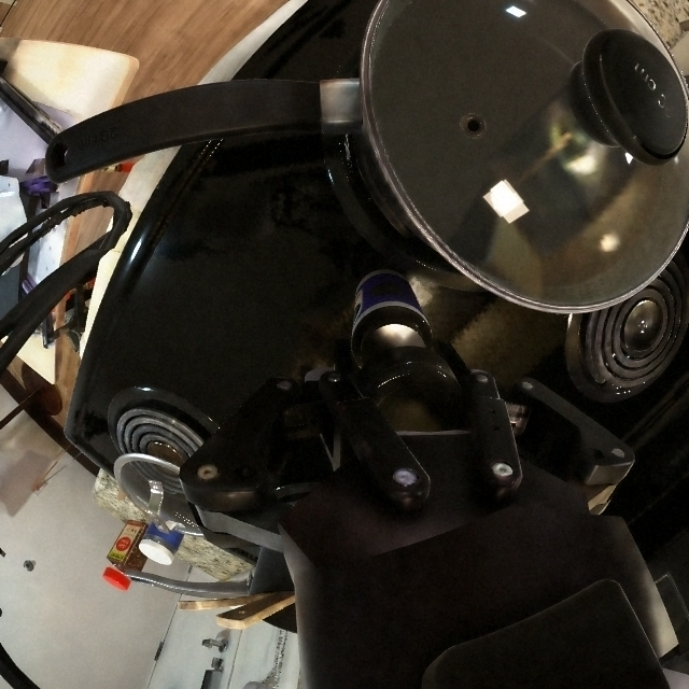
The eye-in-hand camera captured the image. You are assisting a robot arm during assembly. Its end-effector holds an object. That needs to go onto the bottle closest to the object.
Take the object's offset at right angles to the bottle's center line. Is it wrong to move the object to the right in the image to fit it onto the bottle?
Yes
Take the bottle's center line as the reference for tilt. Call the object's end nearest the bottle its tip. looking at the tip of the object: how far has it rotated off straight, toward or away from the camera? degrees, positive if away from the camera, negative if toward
-3°
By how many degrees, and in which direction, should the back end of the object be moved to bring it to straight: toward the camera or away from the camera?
3°, toward the camera
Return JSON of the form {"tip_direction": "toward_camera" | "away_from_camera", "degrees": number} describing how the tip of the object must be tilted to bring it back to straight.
{"tip_direction": "away_from_camera", "degrees": 3}
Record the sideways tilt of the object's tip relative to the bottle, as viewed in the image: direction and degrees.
Left, 5°
